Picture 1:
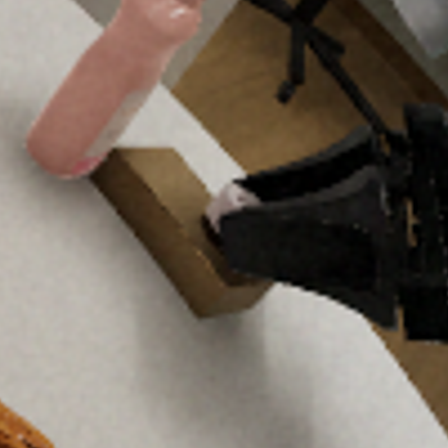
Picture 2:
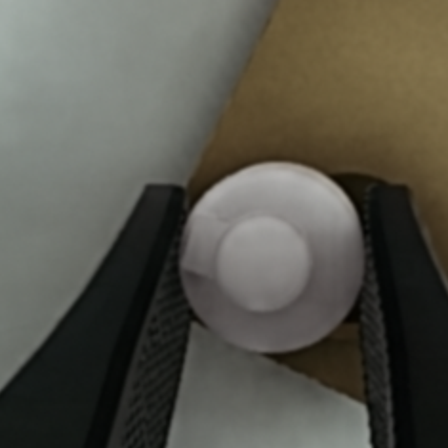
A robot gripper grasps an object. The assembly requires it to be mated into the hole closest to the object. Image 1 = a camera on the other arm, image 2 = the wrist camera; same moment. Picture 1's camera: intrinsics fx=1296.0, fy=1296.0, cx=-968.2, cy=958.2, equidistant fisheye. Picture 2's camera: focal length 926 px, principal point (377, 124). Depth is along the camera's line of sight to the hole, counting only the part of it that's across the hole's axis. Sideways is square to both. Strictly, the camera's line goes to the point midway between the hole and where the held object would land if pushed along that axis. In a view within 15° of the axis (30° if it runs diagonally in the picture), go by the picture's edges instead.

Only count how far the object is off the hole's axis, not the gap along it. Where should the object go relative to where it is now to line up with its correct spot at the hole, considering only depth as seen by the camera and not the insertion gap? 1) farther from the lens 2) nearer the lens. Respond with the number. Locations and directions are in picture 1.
1
